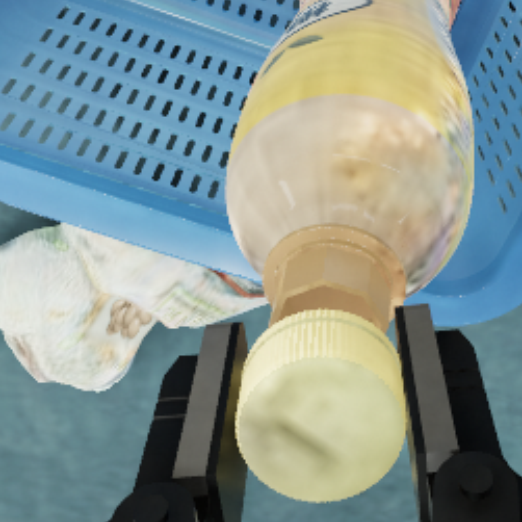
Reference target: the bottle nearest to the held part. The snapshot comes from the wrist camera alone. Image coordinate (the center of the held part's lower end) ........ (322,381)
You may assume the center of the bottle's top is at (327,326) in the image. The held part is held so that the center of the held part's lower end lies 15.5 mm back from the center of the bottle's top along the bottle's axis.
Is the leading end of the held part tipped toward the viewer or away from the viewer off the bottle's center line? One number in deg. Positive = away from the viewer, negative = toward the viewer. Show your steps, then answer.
Leading end at (322,381)
10 mm back along its center line: (322,416)
If it were straight, that would be at (317,427)
The difference has a component of 9.7 px toward the viewer
At about 3.93 px/mm, that's 9.7 / 3.93 = 2.5 mm
Its rear end leans asin(2.5 / 10) = 14° that way, so its leading end points away from the viewer
So: 14

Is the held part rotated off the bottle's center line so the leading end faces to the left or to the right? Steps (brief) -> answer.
Leading end at (322,381)
10 mm back along its center line: (322,416)
If it were straight, that would be at (317,427)
The difference has a component of 4.0 px to the right
At about 5.65 px/mm, that's 4.0 / 5.65 = 0.7 mm
Its rear end leans asin(0.7 / 10) = 4° that way, so its leading end points to the left
So: Left

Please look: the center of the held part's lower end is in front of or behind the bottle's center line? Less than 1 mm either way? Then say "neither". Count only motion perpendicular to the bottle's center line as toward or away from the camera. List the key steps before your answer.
Leading end at (322,381), bottle at (327,326)
Gap along the axis ≈ 15.5 mm
Pushed straight on, it lands at (330,320)
Its miss has a component of 6.7 px toward the viewer
Scale that way ≈ 3.63 px/mm
Offset = 6.7 / 3.63 = 1.8 mm
So: In front
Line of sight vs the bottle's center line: 45°
